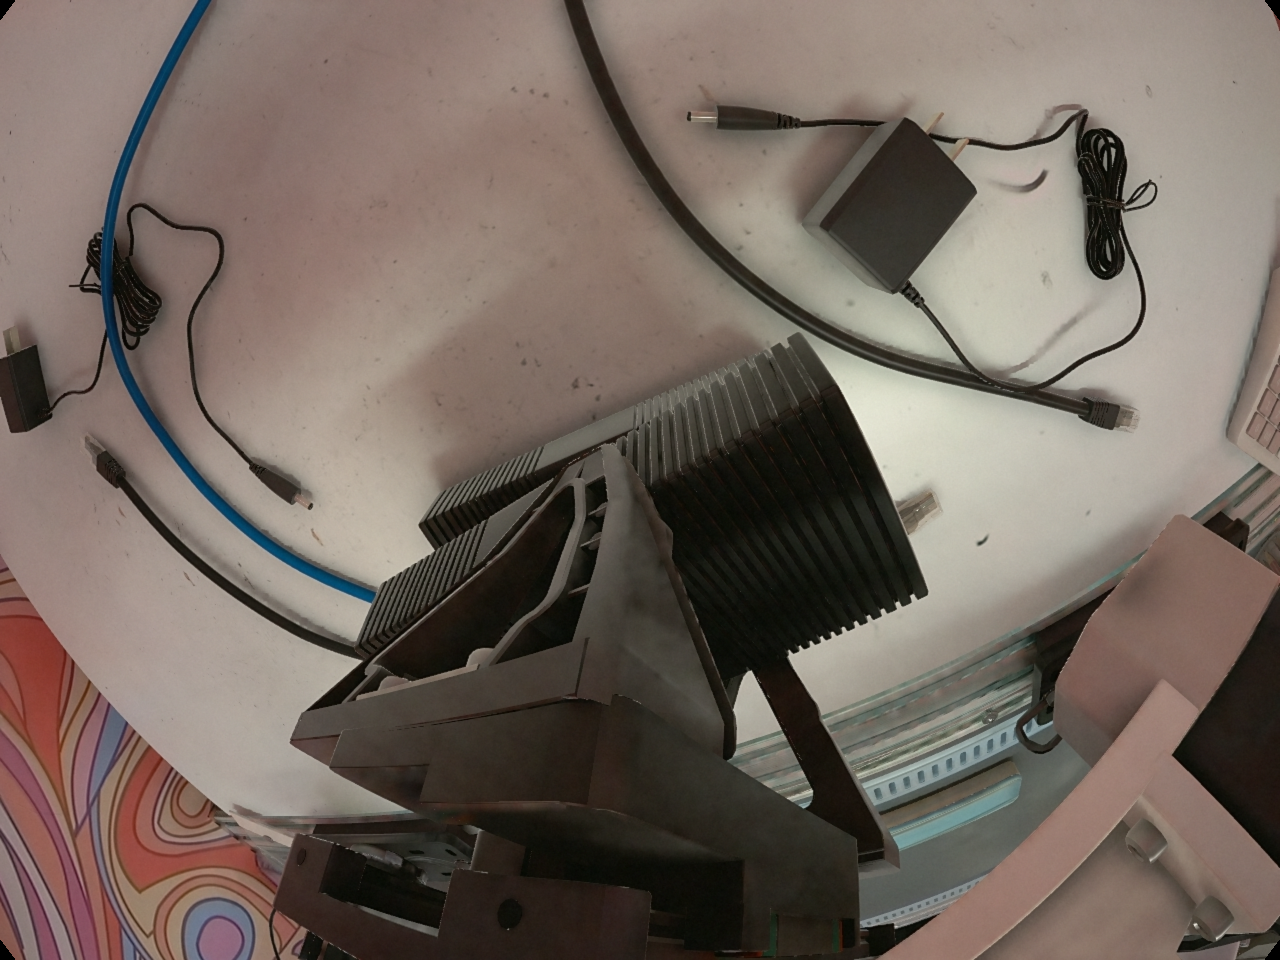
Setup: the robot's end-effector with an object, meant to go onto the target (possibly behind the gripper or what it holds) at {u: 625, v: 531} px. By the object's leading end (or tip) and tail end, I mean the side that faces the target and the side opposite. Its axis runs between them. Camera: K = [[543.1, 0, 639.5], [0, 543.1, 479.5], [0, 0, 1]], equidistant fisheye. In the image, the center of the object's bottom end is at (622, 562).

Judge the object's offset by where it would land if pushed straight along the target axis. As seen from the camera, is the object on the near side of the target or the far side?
near
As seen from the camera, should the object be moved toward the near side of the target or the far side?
far
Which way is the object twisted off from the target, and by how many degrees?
Counterclockwise, 9.9°
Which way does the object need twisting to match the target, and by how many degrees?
Clockwise, 9.9°
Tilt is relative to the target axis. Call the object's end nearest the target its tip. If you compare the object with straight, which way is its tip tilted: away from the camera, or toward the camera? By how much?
Toward the camera, 9.8 degrees
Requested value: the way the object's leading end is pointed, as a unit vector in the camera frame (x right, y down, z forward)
[0.01, -0.59, 0.81]
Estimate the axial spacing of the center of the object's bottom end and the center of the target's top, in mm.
38.4 mm
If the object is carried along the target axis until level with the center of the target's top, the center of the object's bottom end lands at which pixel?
(627, 496)
